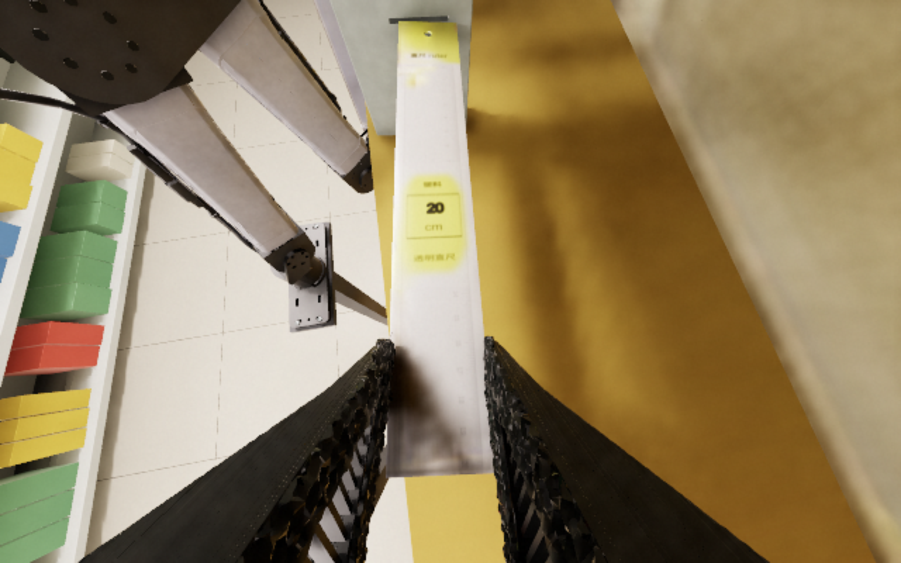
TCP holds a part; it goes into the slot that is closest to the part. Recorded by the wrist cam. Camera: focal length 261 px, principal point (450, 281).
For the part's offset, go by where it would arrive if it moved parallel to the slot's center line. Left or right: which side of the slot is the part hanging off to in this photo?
right
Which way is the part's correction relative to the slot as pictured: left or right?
Left
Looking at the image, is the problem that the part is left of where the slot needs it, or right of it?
It's right of it.
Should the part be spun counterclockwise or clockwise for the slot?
Counterclockwise
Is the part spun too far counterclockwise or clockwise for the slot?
Clockwise
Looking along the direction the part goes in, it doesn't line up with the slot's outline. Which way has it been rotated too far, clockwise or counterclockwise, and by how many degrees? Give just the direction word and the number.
clockwise 3
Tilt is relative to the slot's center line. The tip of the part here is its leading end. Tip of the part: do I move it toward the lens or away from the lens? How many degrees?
Toward the lens, 4°
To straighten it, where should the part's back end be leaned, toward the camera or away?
It should be leaned away from the camera.
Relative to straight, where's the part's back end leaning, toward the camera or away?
It's leaning toward the camera.
